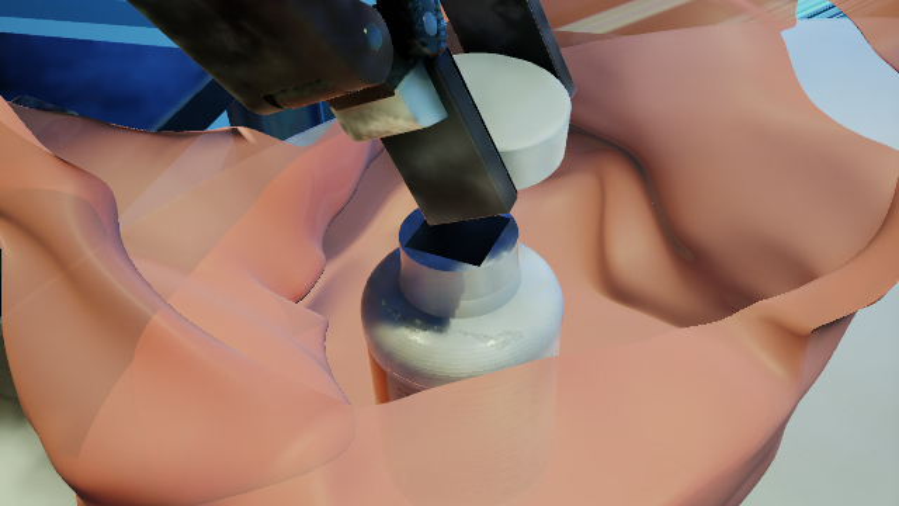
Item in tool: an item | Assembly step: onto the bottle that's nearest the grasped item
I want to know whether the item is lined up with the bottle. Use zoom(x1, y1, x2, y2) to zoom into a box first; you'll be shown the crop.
zoom(380, 60, 680, 360)
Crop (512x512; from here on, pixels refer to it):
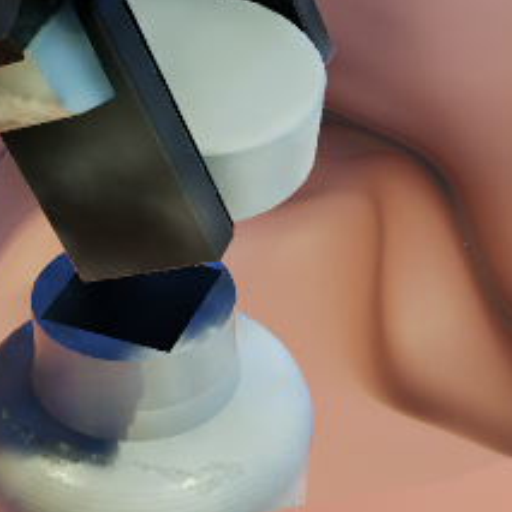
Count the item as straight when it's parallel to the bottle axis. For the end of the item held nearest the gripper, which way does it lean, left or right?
right
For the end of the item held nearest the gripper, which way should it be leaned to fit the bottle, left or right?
left
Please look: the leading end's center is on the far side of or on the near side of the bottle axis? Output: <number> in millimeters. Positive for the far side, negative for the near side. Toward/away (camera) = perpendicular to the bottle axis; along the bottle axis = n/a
-0.4
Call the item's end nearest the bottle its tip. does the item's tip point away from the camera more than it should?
yes
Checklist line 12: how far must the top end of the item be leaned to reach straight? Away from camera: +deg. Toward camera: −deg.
4°
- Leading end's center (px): (173, 136)
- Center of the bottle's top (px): (133, 293)
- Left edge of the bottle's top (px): (30, 296)
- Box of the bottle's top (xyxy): [30, 232, 235, 360]
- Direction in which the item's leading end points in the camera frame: [-0.03, 0.72, 0.69]
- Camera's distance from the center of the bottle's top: 22.2 cm
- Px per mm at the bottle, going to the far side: 4.1
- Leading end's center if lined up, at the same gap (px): (126, 136)
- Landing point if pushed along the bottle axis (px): (176, 293)
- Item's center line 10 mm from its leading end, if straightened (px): (171, 73)
